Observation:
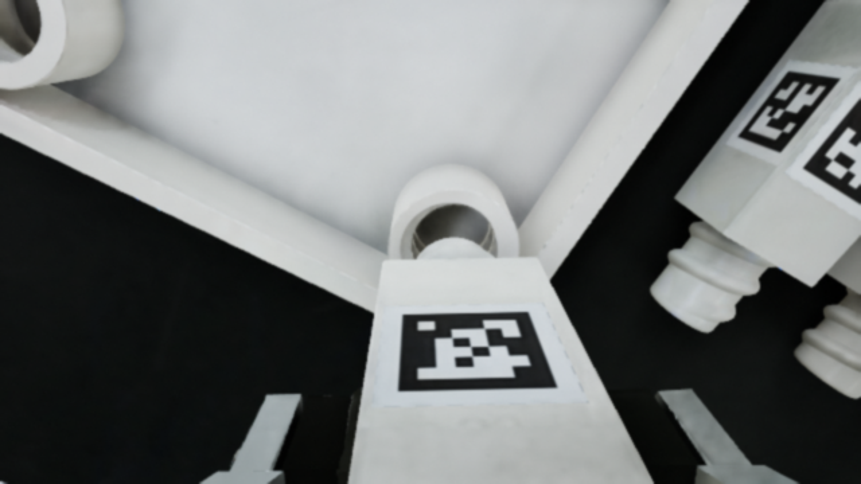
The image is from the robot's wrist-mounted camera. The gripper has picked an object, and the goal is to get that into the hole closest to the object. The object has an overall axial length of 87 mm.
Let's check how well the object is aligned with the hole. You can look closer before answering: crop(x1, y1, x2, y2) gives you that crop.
crop(240, 54, 670, 484)
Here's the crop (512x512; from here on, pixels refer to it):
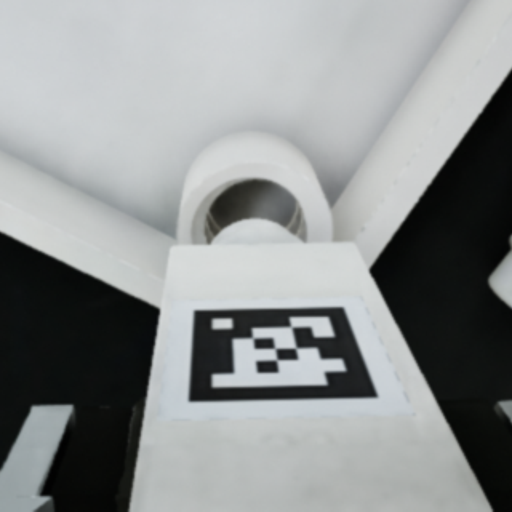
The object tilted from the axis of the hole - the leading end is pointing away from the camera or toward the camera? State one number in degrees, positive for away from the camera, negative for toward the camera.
+1
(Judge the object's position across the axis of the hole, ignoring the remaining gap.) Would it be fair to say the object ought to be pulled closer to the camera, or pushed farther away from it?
pulled
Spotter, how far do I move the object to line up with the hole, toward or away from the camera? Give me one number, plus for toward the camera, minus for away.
+5.9 mm
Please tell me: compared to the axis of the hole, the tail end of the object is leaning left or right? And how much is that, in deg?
1 degree right
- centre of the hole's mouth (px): [250, 232]
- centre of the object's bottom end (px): [253, 262]
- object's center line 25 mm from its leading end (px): [262, 322]
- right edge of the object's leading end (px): [302, 257]
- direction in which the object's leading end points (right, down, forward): [-0.02, -0.36, 0.93]
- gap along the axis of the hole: 1.9 mm
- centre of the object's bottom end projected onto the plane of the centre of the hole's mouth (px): [253, 258]
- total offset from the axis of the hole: 5.9 mm
